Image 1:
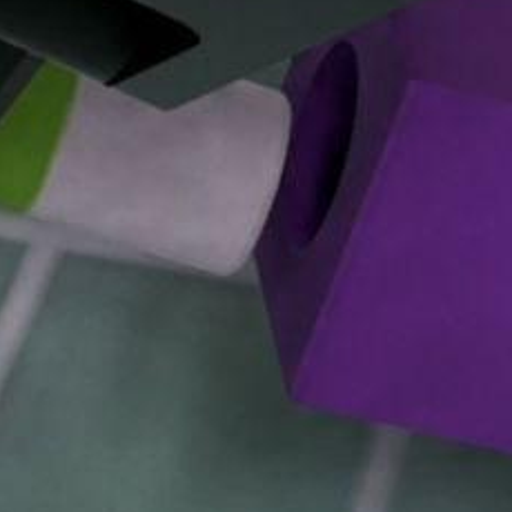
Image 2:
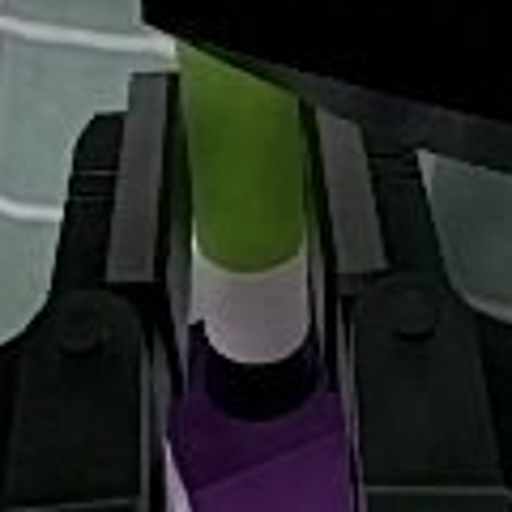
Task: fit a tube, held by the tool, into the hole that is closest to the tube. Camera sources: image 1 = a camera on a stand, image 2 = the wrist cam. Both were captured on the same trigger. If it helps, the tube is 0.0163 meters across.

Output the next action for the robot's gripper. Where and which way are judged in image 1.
Tilt the tube's rear end 4° toward the bottom of the picture and 3° toward the viewer, pivoting on its leading end. Shift the tube 4.5 mm toward the top of the picture and 4.5 mm toward the viewer. Then guide it straight in.
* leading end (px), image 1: (259, 185)
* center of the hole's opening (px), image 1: (319, 145)
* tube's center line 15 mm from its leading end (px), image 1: (93, 133)
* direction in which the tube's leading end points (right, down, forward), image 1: [0.93, 0.29, 0.23]
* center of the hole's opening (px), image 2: (261, 371)
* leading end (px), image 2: (257, 326)
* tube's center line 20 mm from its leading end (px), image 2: (250, 227)
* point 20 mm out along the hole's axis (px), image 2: (242, 273)
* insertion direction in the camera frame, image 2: [0.15, 0.88, 0.46]
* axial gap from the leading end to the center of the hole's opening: 3.0 mm
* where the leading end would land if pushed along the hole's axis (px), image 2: (260, 340)
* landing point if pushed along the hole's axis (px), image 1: (293, 194)
